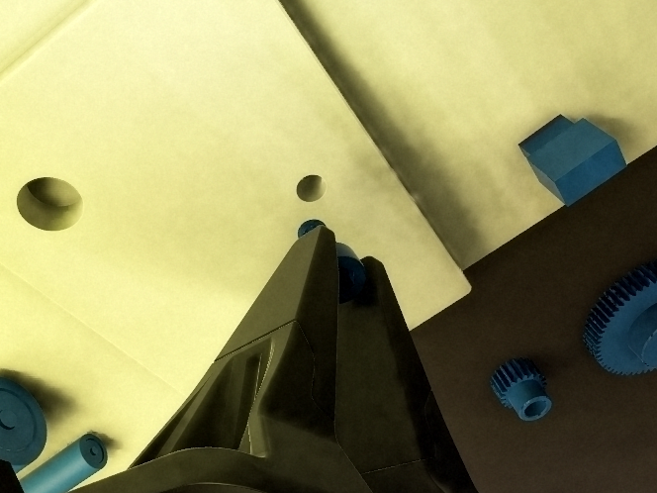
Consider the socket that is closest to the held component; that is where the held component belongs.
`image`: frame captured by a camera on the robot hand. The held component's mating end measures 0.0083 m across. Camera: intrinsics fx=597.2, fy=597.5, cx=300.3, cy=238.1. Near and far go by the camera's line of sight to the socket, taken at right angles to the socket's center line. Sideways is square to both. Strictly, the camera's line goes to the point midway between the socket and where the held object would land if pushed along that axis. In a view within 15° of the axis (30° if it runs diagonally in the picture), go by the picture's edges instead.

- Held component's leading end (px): (312, 232)
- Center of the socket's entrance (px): (311, 188)
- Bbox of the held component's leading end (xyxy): [297, 218, 326, 245]
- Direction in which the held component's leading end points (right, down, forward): [-0.22, -0.41, 0.88]
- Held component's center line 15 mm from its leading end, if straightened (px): (325, 263)
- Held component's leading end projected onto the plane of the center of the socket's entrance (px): (298, 200)

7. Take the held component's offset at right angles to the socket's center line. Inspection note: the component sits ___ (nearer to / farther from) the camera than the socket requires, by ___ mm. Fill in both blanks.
Farther from, 2 mm

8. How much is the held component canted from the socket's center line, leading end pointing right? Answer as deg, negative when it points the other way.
-4

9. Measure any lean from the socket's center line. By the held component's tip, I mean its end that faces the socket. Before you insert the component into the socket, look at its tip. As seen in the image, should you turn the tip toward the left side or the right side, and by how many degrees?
The right side, 4 degrees

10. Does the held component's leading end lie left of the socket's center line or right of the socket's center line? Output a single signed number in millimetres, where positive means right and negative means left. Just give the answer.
-5

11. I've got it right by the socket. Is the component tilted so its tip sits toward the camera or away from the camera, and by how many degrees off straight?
Tip away from the camera, 8°

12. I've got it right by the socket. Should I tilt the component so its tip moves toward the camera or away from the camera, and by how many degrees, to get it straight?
Tip toward the camera, 8°
